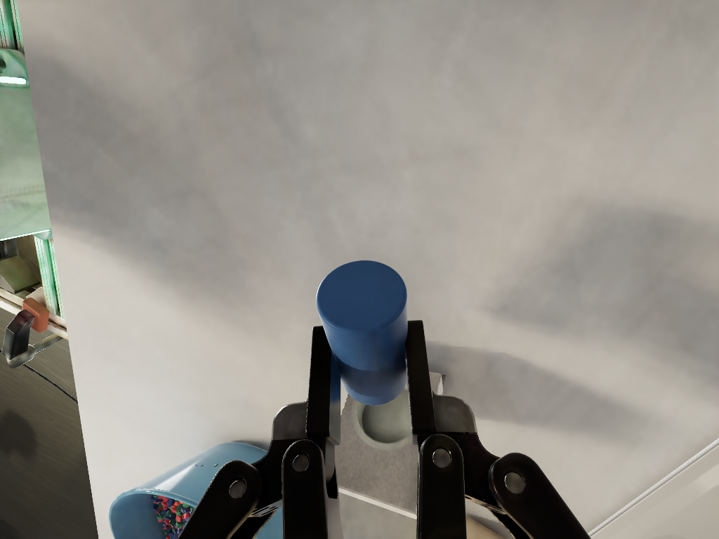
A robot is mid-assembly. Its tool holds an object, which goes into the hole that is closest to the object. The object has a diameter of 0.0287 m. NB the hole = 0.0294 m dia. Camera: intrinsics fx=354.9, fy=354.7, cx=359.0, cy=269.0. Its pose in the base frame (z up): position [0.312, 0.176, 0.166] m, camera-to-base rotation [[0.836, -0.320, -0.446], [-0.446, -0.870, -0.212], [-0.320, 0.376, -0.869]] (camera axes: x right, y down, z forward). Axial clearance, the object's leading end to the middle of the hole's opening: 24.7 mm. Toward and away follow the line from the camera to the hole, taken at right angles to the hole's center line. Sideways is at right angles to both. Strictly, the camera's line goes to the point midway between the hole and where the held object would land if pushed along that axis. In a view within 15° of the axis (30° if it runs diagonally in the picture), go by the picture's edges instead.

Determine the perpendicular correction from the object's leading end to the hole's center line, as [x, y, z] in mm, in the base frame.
[1.5, -4.0, 5.9]
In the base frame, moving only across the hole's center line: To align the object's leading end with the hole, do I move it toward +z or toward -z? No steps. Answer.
+z
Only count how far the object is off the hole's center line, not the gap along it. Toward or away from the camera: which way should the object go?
Toward the camera
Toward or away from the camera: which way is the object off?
Away from the camera
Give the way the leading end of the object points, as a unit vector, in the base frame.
[-0.45, -0.78, -0.44]
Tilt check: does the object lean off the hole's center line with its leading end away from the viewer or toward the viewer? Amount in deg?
away, 2°
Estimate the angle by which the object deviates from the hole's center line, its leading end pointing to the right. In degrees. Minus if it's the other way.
-6
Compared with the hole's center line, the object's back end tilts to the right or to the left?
right
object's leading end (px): (374, 373)
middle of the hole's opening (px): (387, 409)
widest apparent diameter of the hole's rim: 64 px
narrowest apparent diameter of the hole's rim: 61 px
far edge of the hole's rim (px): (375, 382)
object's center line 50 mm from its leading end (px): (363, 306)
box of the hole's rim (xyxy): [357, 379, 418, 443]
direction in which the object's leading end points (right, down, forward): [0.11, 0.65, 0.75]
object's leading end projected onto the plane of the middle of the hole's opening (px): (384, 394)
